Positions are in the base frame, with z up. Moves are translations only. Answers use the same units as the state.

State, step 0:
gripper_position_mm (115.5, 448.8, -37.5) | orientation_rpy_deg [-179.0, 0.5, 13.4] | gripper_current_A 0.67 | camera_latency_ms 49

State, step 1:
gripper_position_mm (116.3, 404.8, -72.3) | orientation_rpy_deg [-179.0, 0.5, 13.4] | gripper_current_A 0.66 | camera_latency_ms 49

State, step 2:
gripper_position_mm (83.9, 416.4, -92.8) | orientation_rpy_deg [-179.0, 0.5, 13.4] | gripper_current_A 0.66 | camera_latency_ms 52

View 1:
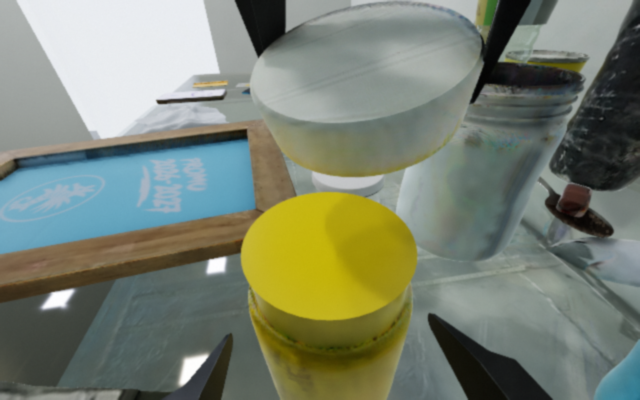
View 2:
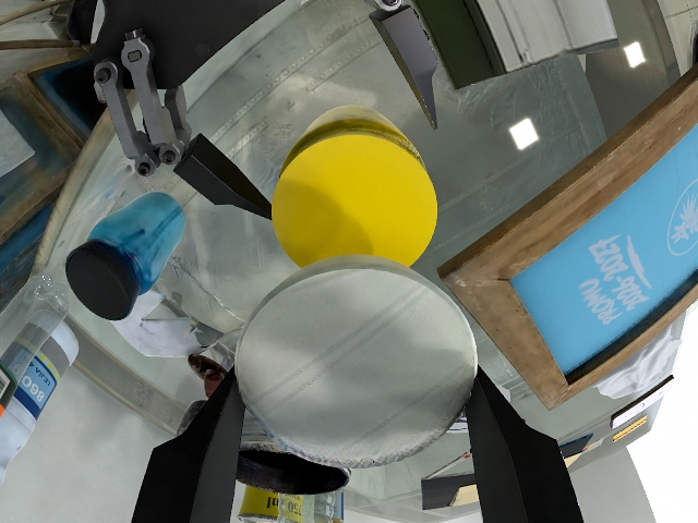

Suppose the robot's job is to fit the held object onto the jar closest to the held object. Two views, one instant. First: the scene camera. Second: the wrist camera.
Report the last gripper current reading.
0.66 A

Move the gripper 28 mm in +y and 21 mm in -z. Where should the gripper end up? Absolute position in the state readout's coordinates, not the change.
(83.9, 444.4, -113.8)

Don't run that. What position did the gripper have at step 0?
(115.5, 448.8, -37.5)

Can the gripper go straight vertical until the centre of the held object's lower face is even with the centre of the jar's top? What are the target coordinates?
(83.9, 416.4, -127.4)
